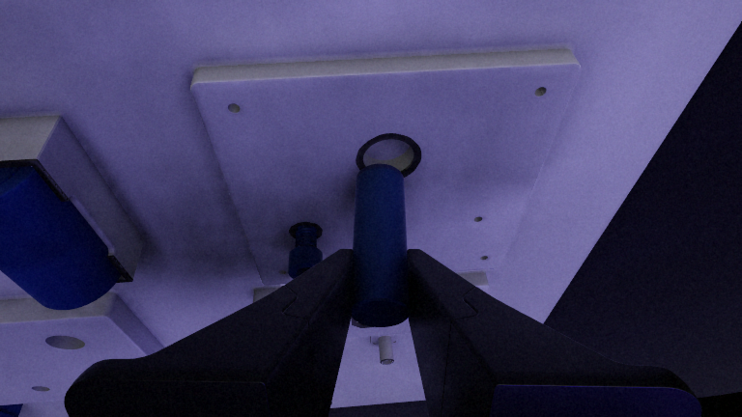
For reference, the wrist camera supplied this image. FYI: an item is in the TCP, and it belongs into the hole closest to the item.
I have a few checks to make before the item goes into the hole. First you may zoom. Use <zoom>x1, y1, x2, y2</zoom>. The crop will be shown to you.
<zoom>220, 90, 500, 370</zoom>
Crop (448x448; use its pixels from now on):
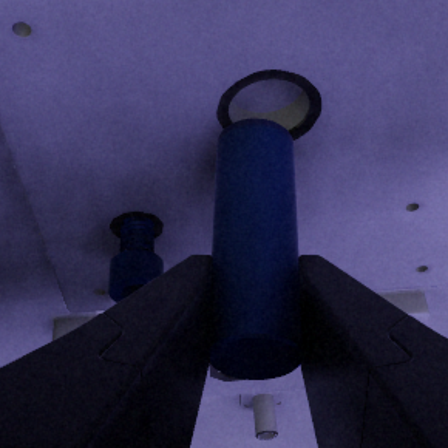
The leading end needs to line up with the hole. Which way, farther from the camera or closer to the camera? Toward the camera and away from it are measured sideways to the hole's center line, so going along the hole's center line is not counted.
closer
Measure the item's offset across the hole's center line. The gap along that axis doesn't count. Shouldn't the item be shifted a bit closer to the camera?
Yes
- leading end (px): (255, 144)
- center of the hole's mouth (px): (269, 110)
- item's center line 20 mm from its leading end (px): (254, 219)
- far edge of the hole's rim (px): (272, 138)
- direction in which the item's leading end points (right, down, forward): [0.02, -0.76, 0.65]
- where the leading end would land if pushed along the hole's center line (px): (253, 128)
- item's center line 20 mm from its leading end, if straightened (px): (264, 220)
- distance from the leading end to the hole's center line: 6.1 mm
